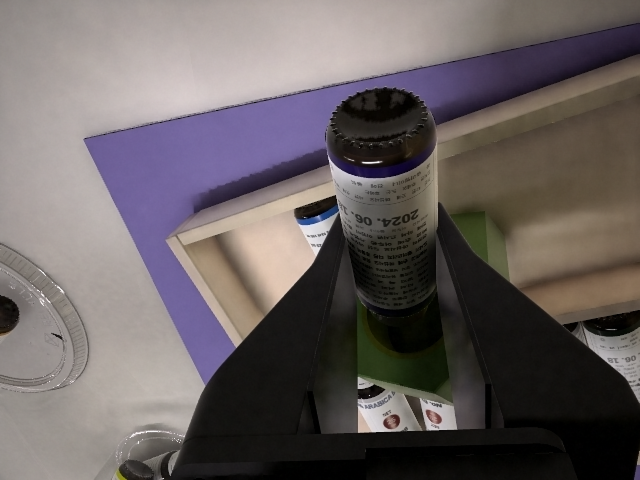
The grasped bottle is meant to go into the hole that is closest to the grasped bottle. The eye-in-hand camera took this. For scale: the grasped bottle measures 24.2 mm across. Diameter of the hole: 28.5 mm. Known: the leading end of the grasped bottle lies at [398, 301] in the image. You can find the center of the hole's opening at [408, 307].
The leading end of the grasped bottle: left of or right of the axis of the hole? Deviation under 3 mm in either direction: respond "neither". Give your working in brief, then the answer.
Leading end at [398, 301], hole at [408, 307]
Gap along the axis ≈ 6.5 mm
Pushed straight in, it lands at [405, 307]
Its miss has a component of 2.9 px left
Scale that way ≈ 3.07 px/mm
Offset = 2.9 / 3.07 = 0.9 mm
Final answer: neither
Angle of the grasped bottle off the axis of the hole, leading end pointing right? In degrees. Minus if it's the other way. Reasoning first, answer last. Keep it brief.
Leading end at [398, 301]
50 mm back along its center line: [385, 183]
If it were straight, that would be at [321, 237]
The difference has a component of 60.4 px right
At about 3.97 px/mm, that's 60.4 / 3.97 = 15.2 mm
Its rear end leans asin(15.2 / 50) = 18° that way, so its leading end points left
Final answer: -18
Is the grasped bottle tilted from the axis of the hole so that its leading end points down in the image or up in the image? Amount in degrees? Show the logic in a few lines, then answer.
Leading end at [398, 301]
50 mm back along its center line: [385, 183]
If it were straight, that would be at [321, 237]
The difference has a component of 47.0 px up in the image
At about 3.73 px/mm, that's 47.0 / 3.73 = 12.6 mm
Its rear end leans asin(12.6 / 50) = 15° that way, so its leading end points down in the image
Final answer: 15 degrees down
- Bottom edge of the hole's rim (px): [411, 352]
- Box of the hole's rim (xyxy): [366, 265, 453, 352]
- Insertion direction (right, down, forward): [0.47, 0.38, 0.80]
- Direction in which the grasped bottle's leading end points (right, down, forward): [0.16, 0.64, 0.75]
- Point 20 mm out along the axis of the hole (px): [384, 287]
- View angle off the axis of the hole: 26 degrees
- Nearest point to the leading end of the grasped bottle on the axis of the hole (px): [401, 301]
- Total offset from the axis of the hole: 1.0 mm
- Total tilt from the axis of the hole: 23 degrees
